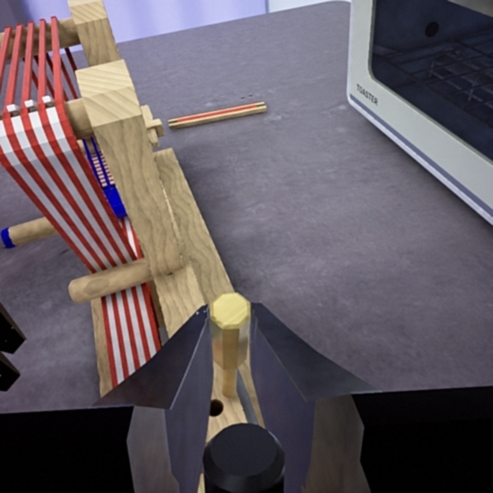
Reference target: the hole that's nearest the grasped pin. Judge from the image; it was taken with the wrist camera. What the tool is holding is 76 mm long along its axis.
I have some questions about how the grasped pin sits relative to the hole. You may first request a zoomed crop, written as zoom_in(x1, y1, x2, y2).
zoom_in(180, 340, 280, 440)
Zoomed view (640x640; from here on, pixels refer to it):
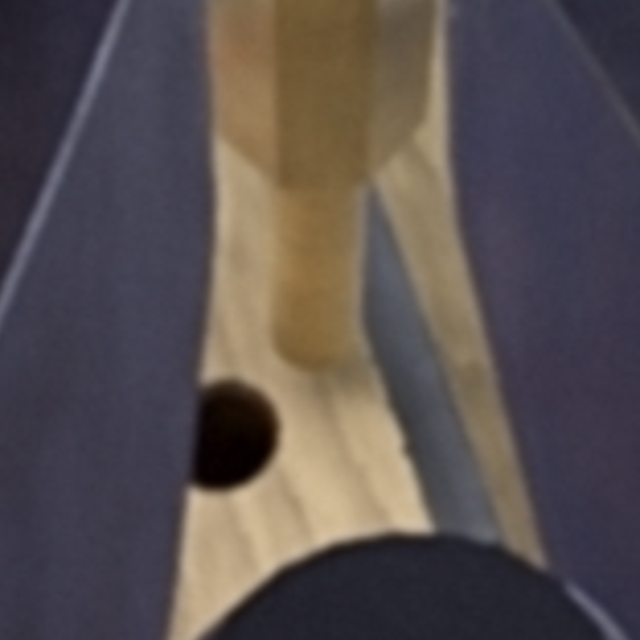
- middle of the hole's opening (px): (221, 434)
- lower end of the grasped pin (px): (313, 332)
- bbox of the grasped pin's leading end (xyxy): [268, 286, 358, 378]
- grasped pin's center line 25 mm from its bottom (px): (315, 199)
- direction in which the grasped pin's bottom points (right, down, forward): [-0.04, 0.58, 0.82]
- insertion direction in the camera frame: [0.11, 0.73, 0.68]
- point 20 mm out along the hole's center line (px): (170, 274)
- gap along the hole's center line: 0.0019 m
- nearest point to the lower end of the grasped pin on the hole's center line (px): (217, 420)
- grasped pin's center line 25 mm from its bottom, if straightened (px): (257, 120)
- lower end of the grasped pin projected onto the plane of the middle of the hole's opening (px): (317, 346)
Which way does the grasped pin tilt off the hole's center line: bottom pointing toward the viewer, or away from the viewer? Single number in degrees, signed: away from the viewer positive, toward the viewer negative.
14
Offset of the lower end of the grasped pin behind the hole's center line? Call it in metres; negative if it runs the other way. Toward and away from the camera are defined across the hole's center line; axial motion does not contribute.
0.0038
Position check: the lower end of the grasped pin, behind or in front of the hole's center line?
behind
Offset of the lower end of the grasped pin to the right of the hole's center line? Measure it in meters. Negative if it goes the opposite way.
0.0076
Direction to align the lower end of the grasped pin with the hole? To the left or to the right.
left
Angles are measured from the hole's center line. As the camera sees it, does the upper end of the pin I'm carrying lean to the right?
Yes
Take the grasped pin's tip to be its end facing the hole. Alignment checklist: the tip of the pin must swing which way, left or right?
right
